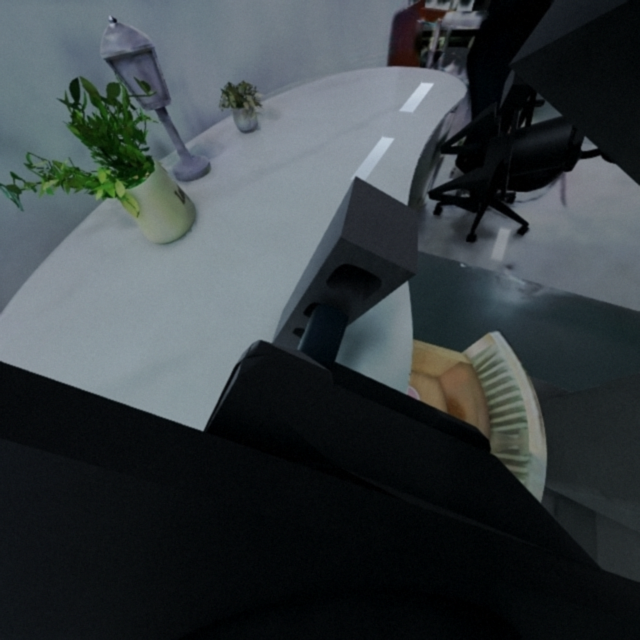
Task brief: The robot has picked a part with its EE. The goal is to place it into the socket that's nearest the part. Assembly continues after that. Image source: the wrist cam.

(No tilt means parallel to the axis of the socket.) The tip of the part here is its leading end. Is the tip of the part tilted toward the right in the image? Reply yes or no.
yes

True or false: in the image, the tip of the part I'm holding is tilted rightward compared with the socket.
True

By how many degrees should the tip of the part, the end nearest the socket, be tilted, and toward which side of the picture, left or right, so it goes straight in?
7° to the left

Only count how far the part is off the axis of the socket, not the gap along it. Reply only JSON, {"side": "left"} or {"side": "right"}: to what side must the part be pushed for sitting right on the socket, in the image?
{"side": "left"}

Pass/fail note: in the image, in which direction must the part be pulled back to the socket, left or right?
Left

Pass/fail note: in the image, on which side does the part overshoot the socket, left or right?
Right

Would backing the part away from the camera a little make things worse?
No

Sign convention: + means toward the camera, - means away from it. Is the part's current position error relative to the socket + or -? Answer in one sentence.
The error is +.
